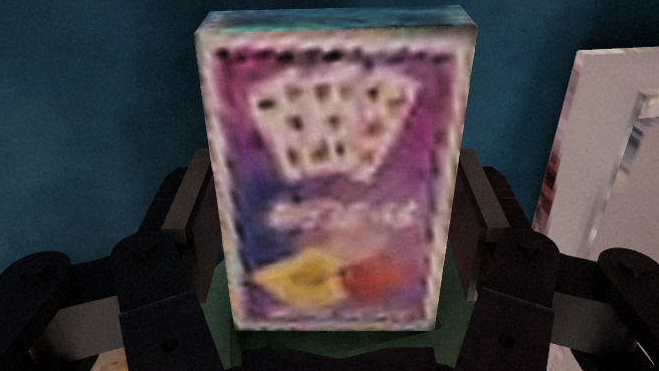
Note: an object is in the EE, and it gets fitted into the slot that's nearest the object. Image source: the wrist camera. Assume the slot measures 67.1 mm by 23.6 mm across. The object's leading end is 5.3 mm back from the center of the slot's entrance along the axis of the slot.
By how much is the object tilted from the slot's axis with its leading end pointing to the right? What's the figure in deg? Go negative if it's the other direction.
-7
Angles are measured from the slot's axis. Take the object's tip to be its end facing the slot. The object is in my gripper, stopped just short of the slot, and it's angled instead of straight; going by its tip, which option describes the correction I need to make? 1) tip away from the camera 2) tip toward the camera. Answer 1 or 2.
1
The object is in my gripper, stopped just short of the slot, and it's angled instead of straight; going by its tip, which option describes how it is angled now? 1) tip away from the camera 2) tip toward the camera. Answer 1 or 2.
2
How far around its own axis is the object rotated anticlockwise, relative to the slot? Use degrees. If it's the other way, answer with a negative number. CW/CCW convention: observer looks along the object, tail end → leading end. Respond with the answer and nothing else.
-10
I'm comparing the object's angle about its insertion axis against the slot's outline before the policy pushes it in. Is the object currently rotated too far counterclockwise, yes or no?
No.
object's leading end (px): (335, 311)
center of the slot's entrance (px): (332, 322)
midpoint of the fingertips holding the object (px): (335, 179)
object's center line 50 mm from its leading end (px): (336, 178)
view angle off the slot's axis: 39 degrees
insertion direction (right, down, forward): [0.11, 0.83, 0.55]
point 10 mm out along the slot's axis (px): (328, 302)
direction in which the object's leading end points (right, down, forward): [-0.01, 0.87, 0.50]
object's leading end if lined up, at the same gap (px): (330, 312)
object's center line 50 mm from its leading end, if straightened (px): (313, 187)
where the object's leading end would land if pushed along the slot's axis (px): (337, 321)
